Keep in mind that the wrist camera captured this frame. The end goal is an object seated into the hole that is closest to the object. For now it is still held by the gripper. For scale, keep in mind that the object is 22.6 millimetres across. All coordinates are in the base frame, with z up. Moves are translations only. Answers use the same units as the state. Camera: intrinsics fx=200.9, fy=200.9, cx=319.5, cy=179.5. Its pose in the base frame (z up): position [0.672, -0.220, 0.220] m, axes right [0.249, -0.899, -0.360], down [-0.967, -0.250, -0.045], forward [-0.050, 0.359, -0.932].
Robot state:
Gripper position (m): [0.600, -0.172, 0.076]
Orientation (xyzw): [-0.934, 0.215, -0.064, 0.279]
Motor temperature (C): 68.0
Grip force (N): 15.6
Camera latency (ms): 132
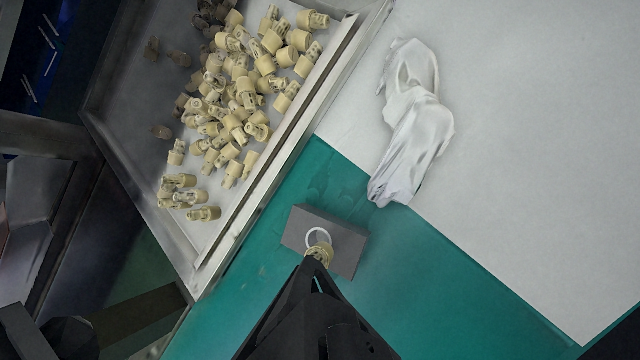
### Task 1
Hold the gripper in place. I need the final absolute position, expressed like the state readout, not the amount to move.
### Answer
[0.600, -0.172, 0.076]
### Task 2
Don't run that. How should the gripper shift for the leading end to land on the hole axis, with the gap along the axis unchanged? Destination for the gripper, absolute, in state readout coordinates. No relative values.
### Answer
[0.603, -0.161, 0.076]
